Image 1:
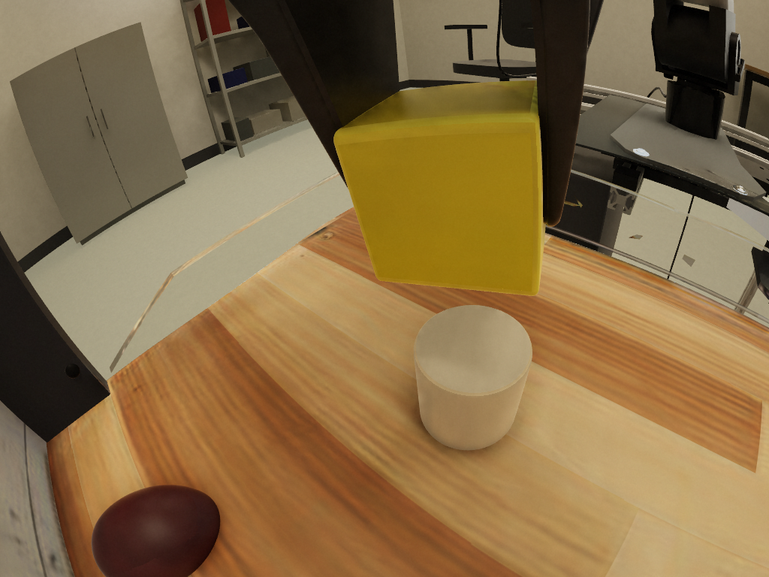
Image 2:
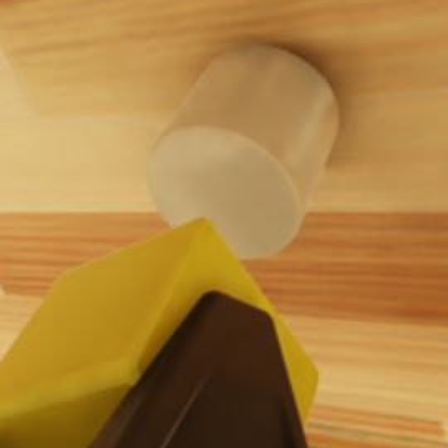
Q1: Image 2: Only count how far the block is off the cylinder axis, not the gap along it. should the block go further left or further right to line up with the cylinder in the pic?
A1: further left

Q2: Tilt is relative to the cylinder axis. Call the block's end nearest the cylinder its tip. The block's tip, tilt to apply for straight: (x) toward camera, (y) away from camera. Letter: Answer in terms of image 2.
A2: x

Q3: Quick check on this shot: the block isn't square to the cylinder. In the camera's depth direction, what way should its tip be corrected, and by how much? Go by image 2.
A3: Toward the camera, 6.1°

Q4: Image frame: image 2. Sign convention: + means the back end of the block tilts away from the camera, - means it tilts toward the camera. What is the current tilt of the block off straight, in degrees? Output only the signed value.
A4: -6.1
